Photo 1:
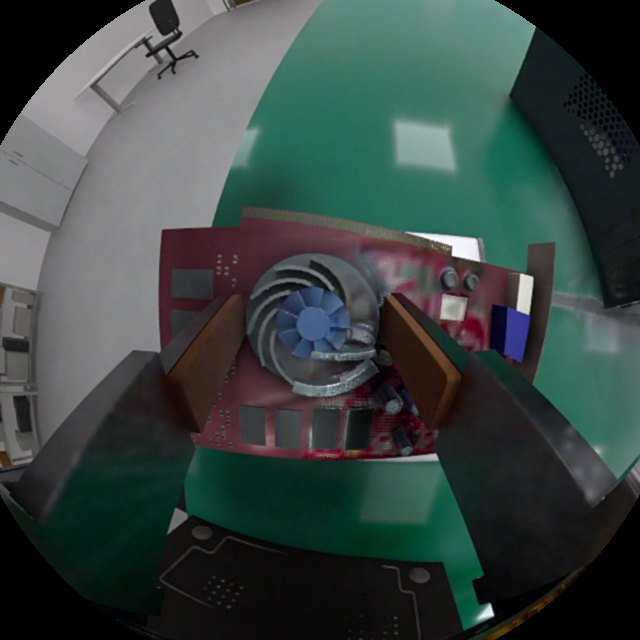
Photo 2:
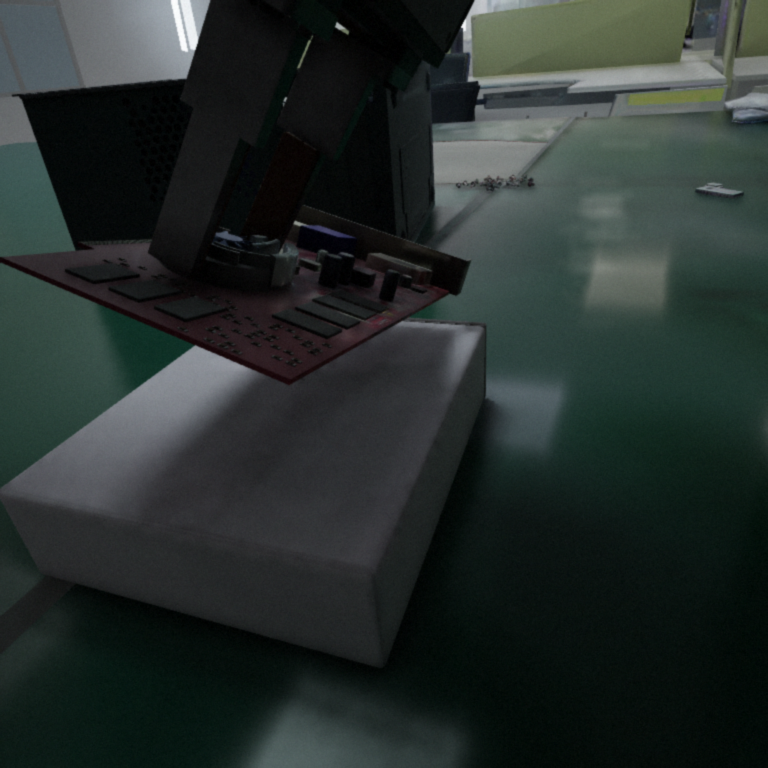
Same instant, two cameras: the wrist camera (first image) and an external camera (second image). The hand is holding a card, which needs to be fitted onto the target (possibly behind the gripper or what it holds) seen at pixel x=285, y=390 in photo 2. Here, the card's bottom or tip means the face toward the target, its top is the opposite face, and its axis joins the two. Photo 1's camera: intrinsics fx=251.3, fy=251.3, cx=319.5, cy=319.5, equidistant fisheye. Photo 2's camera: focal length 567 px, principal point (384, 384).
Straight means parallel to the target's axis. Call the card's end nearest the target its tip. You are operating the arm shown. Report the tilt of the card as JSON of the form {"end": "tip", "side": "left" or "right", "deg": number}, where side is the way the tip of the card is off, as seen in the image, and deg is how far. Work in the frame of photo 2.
{"end": "tip", "side": "left", "deg": 21}
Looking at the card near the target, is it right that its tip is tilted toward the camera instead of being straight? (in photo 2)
Yes
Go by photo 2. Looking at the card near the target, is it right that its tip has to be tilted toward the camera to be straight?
No
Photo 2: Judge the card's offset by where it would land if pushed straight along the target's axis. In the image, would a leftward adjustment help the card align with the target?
Yes
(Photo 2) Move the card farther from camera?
No
